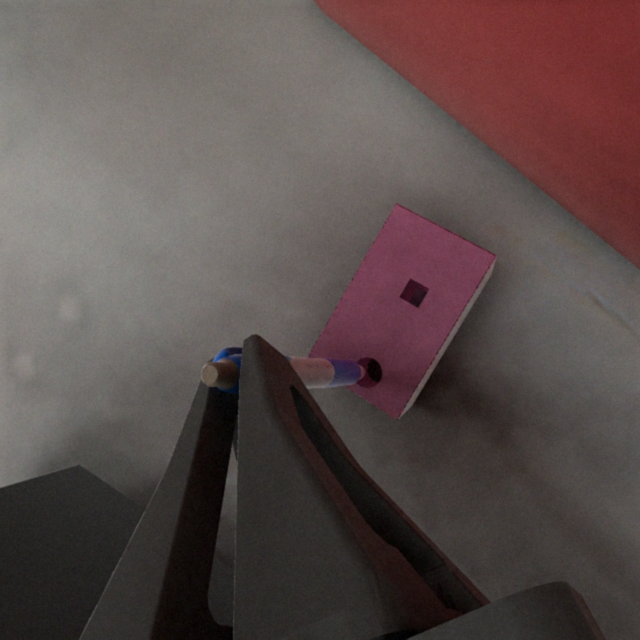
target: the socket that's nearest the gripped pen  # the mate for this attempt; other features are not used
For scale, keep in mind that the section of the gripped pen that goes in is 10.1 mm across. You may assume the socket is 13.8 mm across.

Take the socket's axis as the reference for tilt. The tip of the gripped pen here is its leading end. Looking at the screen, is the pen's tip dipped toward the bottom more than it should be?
Yes

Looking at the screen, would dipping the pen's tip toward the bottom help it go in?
No

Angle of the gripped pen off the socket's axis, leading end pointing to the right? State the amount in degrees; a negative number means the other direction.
+1.9

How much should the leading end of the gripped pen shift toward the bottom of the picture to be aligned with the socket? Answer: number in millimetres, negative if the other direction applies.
+0.3

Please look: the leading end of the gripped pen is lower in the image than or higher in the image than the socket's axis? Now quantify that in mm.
0.3 mm higher
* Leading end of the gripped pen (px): x=361, y=372
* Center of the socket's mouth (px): x=367, y=372
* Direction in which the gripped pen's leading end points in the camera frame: [0.30, 0.09, 0.95]
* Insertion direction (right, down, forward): [0.27, 0.05, 0.96]

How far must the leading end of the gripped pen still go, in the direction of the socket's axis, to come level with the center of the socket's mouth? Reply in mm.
Can't tell exactly when looking along the axis: roughly 0 to 18 mm. A look from the side would settle it.
